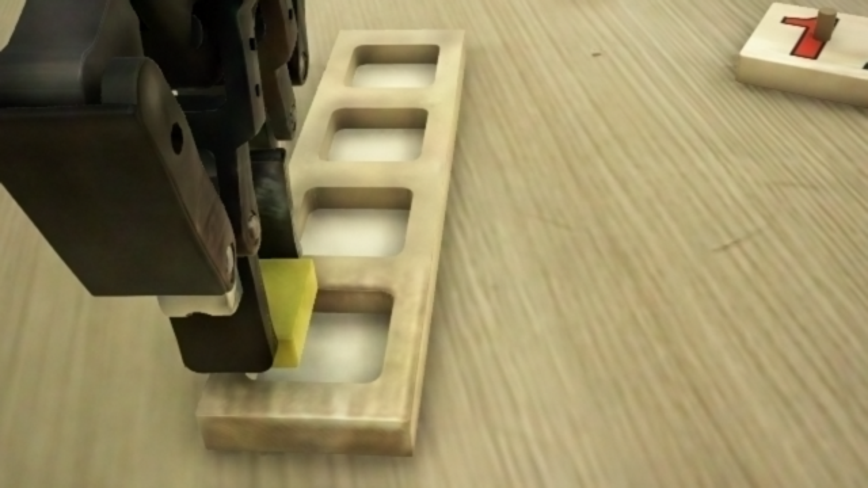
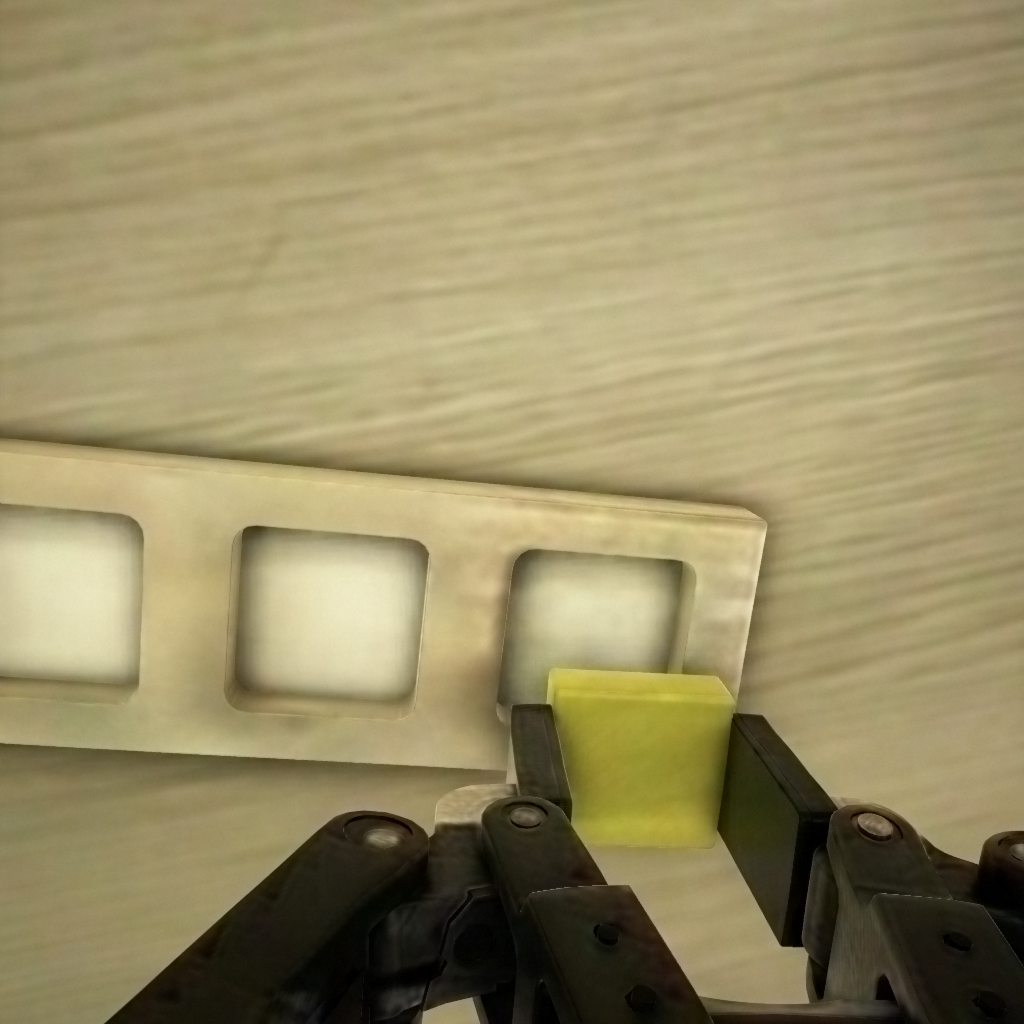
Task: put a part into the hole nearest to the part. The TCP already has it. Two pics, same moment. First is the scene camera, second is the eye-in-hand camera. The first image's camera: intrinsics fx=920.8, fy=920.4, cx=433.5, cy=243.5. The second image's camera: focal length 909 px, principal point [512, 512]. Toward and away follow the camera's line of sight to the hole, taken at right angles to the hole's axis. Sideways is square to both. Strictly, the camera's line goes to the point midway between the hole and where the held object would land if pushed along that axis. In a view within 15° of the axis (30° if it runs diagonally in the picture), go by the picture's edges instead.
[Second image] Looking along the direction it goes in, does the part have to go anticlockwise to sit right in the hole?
No
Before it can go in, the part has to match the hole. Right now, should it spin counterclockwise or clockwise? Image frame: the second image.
clockwise
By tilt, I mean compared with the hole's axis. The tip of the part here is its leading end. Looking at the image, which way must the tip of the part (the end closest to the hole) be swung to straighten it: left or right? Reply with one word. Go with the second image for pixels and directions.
left
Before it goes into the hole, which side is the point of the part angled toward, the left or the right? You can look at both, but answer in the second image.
It's angled toward the right.
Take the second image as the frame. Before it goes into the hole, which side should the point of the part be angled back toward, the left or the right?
It should be angled back toward the left.
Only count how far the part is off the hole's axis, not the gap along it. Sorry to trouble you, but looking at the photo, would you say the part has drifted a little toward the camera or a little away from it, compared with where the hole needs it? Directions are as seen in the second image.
away
